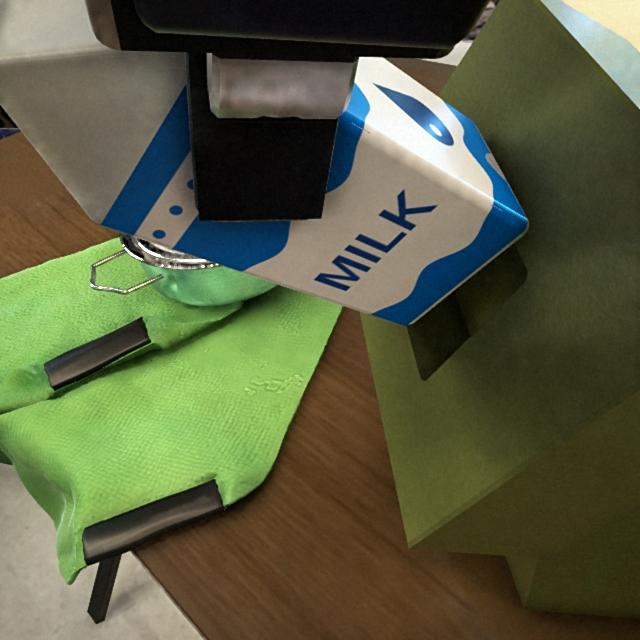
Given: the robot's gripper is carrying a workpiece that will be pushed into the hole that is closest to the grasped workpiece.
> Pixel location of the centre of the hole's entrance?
[448, 274]
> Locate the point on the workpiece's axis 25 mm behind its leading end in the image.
[370, 187]
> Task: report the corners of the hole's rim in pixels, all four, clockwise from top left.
[474, 163], [530, 276], [422, 384], [391, 272]
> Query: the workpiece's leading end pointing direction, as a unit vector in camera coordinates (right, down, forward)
[0.79, 0.24, 0.57]
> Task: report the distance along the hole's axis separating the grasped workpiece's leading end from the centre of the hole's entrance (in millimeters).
4
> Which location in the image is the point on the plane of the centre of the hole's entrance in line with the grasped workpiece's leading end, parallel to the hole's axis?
[459, 230]
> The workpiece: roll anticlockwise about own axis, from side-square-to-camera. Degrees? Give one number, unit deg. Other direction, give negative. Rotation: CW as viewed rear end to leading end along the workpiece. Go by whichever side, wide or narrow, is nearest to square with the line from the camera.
-28
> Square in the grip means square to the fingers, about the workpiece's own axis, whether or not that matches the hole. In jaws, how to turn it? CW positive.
+2°
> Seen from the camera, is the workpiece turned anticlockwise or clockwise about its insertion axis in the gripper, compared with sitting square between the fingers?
Anticlockwise
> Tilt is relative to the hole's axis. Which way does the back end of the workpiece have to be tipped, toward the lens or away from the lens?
Away from the lens
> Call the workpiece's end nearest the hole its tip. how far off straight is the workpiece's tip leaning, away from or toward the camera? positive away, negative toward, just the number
+11°
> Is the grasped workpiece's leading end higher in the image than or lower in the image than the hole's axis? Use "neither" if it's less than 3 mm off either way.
Higher
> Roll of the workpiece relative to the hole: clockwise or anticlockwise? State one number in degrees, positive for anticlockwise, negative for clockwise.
-2
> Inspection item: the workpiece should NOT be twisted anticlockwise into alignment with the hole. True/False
False
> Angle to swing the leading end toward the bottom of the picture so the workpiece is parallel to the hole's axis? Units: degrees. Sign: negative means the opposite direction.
-5
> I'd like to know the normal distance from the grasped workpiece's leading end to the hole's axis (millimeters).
11
